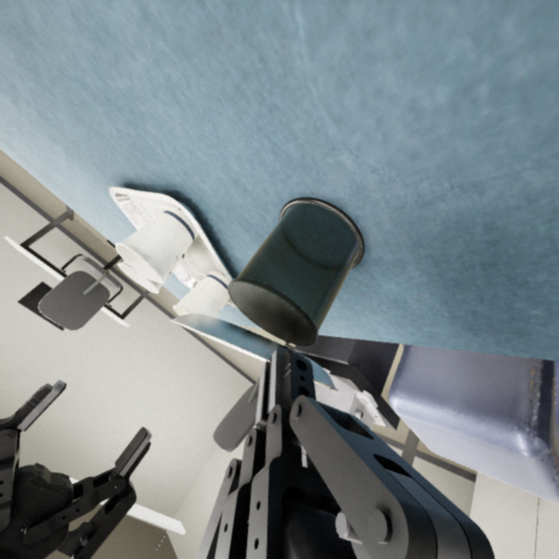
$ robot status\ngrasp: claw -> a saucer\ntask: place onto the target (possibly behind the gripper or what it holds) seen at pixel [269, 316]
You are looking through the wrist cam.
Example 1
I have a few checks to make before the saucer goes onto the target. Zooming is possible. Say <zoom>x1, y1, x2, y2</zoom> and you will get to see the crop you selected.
<zoom>170, 260, 340, 430</zoom>
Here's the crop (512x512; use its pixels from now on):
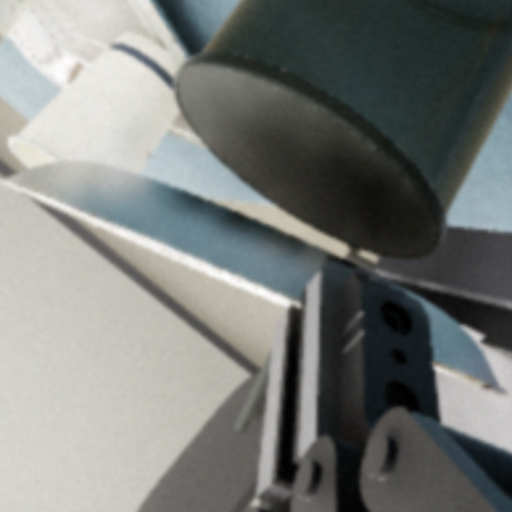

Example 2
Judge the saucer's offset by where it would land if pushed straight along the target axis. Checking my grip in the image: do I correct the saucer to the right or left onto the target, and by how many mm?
Left, 3.7 mm

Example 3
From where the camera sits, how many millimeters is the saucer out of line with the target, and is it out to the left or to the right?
3.7 mm, to the right

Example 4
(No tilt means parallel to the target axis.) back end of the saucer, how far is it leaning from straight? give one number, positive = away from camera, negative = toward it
+10.3°

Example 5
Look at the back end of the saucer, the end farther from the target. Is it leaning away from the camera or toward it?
Away

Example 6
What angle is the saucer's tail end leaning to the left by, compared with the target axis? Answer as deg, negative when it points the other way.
-10.2

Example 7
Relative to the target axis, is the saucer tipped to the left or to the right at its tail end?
Right

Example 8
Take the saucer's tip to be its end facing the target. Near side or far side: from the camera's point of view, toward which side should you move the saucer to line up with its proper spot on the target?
Near side

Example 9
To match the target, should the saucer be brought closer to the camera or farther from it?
Closer

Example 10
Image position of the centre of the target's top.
[300, 169]

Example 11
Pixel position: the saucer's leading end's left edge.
[85, 161]

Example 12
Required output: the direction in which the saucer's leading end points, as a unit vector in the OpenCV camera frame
[0.38, -0.88, 0.29]

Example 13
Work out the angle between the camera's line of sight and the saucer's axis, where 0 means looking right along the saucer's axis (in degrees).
86.1°

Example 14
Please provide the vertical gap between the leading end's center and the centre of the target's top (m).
0.0188 m

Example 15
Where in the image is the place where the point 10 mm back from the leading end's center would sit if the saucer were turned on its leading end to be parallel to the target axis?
[248, 272]

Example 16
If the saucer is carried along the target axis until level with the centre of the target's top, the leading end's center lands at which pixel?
[305, 185]
